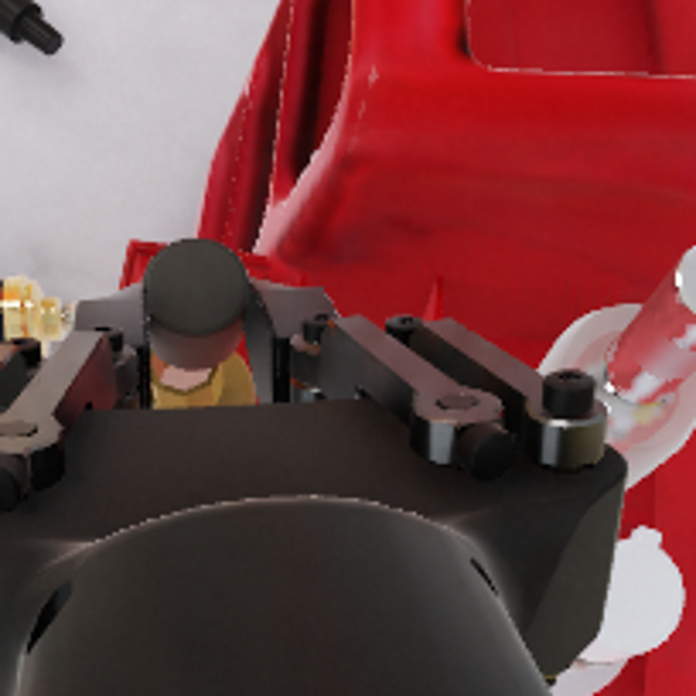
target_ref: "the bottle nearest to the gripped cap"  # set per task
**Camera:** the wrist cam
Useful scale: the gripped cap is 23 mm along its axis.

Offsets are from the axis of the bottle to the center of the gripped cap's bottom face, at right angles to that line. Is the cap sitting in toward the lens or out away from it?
out
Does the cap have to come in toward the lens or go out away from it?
in
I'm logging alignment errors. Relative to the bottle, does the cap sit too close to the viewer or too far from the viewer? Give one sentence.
It sits too far from the viewer.
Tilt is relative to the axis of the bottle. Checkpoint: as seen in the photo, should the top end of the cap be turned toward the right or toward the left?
left
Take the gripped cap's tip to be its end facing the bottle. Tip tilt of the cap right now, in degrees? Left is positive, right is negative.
+4°
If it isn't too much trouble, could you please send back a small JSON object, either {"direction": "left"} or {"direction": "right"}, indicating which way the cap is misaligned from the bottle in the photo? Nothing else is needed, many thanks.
{"direction": "right"}
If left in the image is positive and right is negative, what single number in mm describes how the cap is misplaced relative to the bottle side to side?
-3.6 mm
